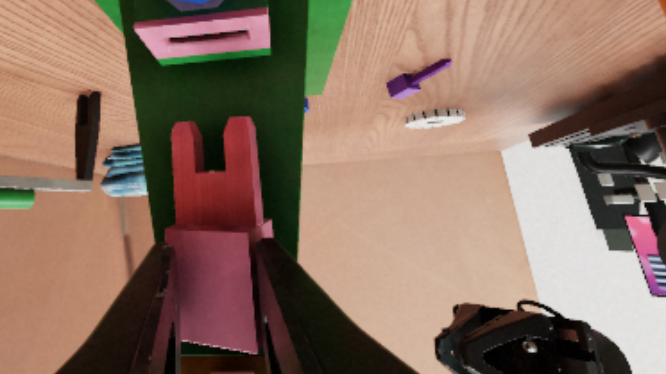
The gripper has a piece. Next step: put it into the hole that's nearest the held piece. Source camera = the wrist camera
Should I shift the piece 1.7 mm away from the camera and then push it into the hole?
Not yet. Tilt the piece's tail end 10° toward the camera, pivoting on its leading end. Twist it 20° clockwise, as seen from its tail end. Then make that move, and push it straight in.

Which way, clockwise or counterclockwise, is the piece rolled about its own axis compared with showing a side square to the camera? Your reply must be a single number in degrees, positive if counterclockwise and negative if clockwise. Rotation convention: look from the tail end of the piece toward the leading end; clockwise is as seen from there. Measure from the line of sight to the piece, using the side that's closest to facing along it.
27

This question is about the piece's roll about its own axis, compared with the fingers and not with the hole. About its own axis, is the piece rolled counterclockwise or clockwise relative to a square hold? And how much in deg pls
counterclockwise, 28°
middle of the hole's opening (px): (206, 39)
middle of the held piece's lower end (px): (211, 119)
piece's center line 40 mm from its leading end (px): (224, 306)
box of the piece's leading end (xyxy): [171, 115, 252, 122]
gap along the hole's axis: 21.1 mm
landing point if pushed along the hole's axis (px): (207, 36)
